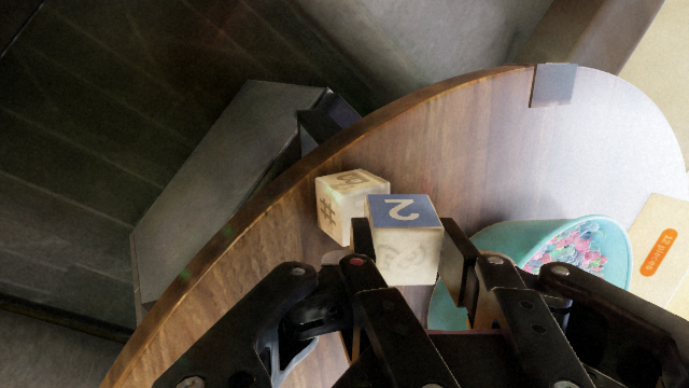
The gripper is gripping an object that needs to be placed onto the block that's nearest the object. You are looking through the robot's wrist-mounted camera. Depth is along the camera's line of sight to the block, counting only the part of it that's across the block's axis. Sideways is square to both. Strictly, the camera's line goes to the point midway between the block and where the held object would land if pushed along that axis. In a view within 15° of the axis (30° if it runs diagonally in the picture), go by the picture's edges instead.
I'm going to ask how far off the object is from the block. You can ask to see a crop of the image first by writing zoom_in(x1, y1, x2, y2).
zoom_in(310, 120, 510, 320)
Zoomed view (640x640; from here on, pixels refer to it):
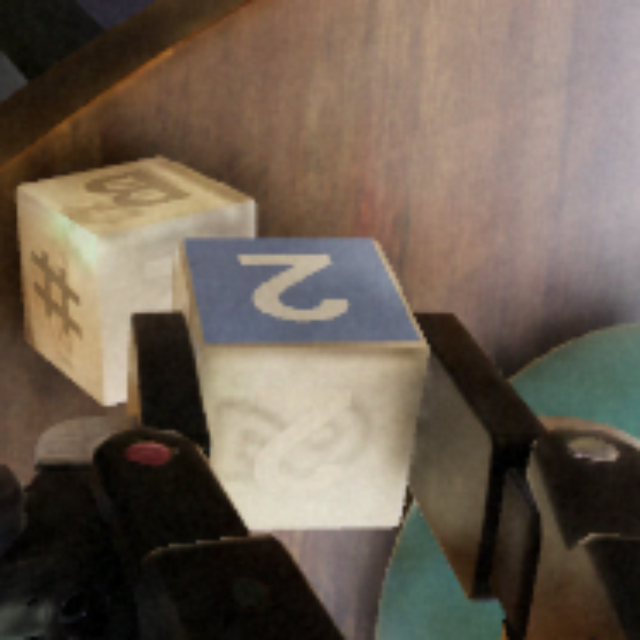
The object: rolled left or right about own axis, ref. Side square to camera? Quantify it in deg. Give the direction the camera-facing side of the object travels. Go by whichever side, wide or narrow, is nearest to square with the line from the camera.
Right, 19°
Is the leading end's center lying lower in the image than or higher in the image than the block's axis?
Higher
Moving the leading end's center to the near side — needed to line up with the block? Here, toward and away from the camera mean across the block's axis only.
Yes
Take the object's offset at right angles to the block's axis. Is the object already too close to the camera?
No
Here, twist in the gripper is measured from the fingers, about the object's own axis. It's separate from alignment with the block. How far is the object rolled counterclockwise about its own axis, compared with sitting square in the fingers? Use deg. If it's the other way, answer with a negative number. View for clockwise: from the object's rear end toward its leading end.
0
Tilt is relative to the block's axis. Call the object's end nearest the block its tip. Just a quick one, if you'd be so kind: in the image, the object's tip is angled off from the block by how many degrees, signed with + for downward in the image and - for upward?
-22°
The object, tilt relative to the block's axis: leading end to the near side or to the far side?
Far side
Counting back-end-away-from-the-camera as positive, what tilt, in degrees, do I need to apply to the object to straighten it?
17 degrees
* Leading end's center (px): (267, 322)
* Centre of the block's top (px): (181, 303)
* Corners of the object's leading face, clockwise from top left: (174, 234), (377, 234), (354, 402), (165, 404)
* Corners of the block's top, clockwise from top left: (95, 235), (258, 197), (257, 363), (104, 410)
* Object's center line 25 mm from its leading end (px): (297, 422)
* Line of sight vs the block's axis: 39°
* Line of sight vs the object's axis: 33°
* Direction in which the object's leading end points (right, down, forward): [-0.05, -0.47, 0.88]
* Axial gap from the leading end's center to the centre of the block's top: 15.6 mm
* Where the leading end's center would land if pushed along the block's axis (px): (210, 288)
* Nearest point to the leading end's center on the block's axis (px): (238, 338)
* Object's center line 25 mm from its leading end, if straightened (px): (378, 387)
